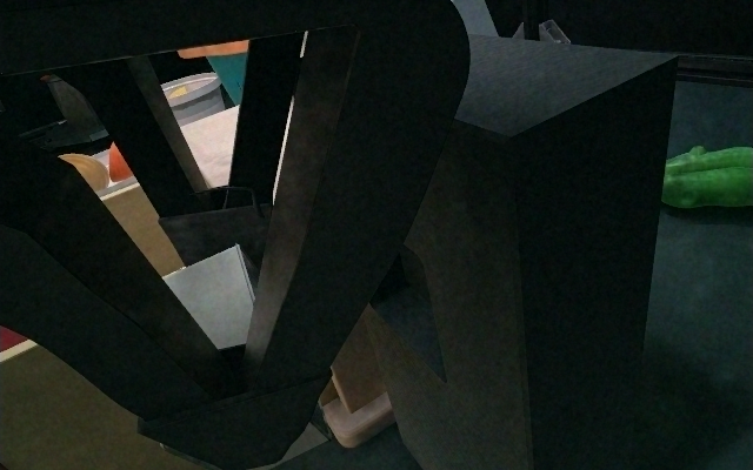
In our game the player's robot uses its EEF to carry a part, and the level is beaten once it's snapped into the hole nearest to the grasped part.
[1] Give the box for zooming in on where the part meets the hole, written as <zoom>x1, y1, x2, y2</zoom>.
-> <zoom>120, 60, 520, 460</zoom>
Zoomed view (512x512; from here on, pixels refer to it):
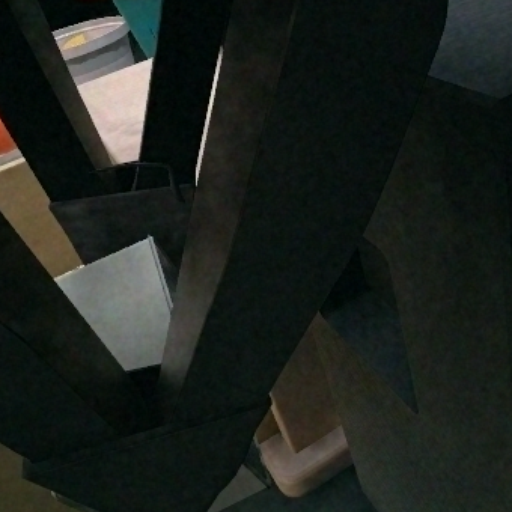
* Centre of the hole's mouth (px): (345, 290)
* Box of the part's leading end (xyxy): [148, 226, 275, 491]
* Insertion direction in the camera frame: [0.84, -0.43, 0.32]
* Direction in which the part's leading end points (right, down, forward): [0.91, -0.41, 0.10]

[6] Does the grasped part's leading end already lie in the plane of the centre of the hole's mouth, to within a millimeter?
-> No
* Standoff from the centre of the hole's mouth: 27.4 mm
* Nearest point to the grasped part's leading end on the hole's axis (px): (214, 363)
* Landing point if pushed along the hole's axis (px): (345, 290)

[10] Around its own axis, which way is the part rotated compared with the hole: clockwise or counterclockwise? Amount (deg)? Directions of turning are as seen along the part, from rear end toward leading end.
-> Clockwise, 19°

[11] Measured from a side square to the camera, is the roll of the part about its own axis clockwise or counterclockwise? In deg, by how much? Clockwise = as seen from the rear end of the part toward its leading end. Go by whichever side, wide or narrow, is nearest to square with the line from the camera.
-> Counterclockwise, 30°

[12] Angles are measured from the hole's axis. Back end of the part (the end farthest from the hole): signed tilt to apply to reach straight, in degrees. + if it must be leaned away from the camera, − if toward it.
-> -12°

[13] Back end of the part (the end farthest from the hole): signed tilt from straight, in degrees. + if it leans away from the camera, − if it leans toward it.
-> 12°

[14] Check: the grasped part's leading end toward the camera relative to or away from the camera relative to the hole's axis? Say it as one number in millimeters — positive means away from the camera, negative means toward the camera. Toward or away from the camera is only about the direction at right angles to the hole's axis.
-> 0.1

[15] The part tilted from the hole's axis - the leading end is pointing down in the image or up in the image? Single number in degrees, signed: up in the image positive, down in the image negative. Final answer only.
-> -4

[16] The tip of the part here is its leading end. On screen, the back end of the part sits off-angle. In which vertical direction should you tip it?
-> Down
